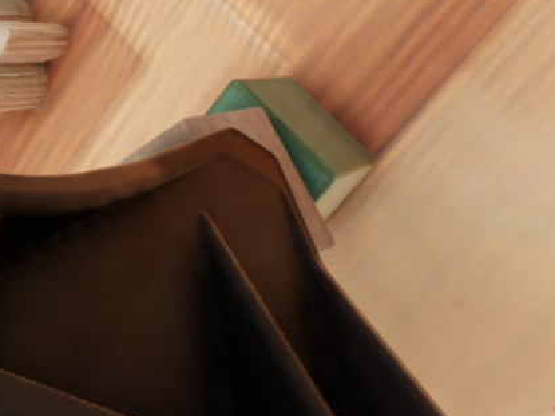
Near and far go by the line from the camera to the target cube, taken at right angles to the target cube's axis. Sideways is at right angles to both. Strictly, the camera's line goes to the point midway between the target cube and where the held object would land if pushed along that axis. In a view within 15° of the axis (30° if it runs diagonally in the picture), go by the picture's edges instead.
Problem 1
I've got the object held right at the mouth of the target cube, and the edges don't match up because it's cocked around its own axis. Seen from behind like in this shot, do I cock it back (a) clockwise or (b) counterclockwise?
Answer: b
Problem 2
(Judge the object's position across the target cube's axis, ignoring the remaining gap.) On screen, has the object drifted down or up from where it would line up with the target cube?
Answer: Down
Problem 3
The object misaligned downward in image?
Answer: Yes
